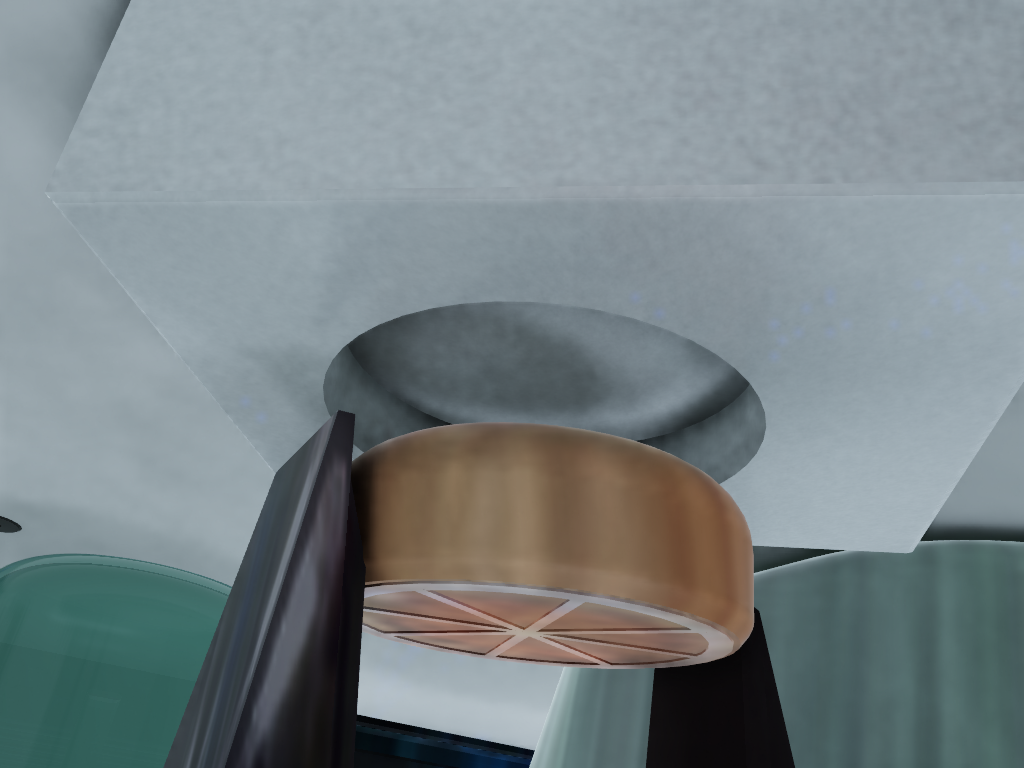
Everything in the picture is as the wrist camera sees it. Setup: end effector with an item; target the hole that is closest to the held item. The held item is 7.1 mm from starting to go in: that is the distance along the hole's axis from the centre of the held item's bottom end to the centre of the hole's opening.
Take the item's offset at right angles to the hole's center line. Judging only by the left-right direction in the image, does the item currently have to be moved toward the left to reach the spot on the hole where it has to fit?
Yes

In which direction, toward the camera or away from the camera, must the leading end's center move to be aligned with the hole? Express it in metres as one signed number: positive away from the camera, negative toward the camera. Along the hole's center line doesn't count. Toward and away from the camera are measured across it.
-0.0026

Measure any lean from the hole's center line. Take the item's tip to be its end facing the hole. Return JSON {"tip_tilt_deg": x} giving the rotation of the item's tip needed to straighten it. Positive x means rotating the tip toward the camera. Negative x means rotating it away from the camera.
{"tip_tilt_deg": -5}

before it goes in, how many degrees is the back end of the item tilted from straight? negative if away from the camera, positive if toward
-5°

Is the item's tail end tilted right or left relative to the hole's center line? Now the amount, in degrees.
0°

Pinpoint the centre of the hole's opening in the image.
(540, 427)

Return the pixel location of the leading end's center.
(540, 482)

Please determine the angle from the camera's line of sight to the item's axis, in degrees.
71

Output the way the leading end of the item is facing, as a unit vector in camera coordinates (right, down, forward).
[0.10, -0.90, 0.42]

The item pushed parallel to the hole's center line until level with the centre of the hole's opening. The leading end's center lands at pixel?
(544, 435)

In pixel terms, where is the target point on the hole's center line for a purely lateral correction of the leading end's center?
(536, 473)
